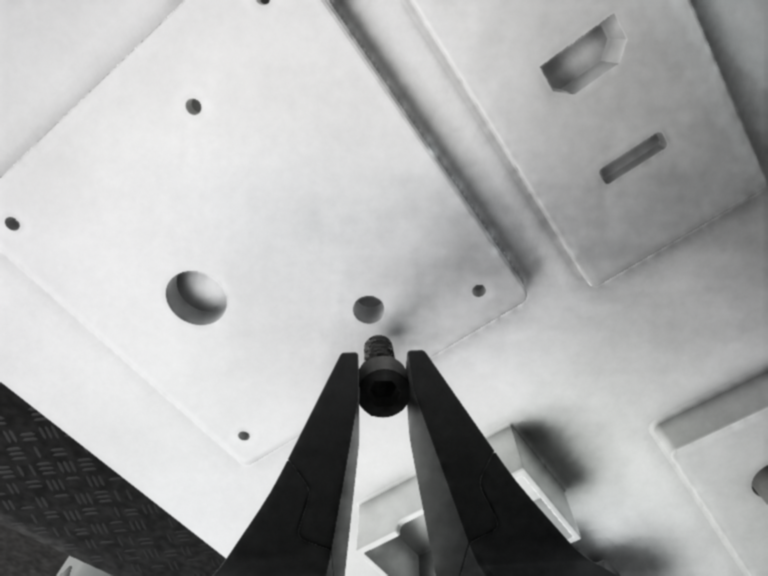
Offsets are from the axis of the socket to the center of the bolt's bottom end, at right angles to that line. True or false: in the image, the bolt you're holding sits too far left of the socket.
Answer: False
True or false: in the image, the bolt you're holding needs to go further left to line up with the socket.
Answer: True
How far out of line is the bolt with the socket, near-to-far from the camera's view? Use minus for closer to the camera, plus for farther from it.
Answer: +9.0 mm
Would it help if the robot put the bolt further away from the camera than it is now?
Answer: No
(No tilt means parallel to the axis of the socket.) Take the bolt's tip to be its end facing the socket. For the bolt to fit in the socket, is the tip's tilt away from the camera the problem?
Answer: Yes
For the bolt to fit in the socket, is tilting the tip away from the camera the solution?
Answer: No
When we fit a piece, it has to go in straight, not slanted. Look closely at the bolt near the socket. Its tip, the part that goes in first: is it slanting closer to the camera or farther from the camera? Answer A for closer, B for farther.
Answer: B
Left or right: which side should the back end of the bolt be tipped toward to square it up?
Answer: Left
